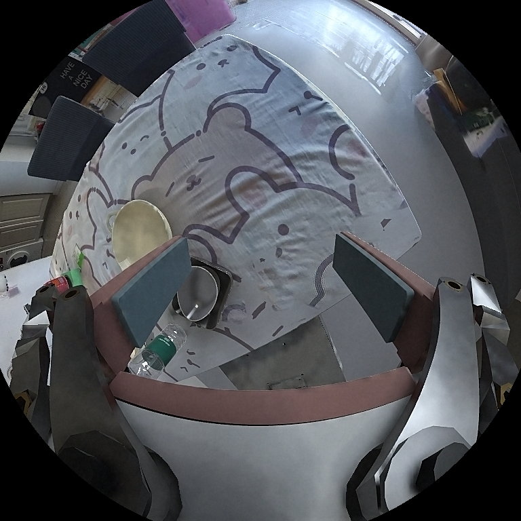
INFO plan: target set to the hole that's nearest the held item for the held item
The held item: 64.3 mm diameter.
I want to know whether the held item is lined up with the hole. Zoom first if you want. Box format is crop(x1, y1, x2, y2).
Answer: crop(10, 240, 110, 340)
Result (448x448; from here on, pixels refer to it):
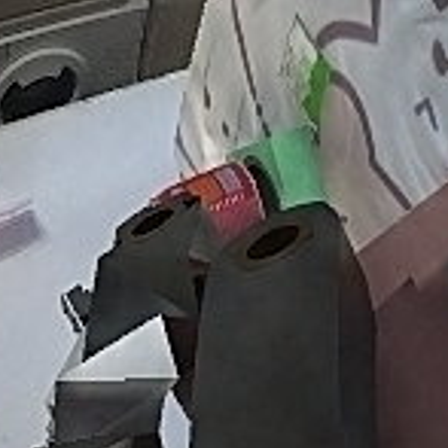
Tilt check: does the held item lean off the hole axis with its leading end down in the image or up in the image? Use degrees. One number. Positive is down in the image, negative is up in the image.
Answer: -2
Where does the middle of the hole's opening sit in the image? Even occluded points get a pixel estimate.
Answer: (262, 203)
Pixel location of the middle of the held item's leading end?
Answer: (246, 198)
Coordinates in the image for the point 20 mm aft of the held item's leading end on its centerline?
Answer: (227, 206)
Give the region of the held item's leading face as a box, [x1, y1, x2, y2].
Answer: [229, 161, 264, 234]
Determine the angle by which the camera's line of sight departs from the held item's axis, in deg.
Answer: 68
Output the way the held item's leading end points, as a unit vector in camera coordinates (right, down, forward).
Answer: [0.12, -0.25, 0.96]
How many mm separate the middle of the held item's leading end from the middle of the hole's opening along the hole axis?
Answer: Hard to tell from this far: roughly 0 to 79 mm. A closer look would settle it.
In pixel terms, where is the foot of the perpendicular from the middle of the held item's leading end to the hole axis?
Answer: (251, 208)
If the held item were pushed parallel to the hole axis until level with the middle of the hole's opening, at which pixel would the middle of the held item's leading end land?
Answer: (257, 193)
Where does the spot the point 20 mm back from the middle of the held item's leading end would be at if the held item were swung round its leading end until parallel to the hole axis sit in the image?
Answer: (227, 206)
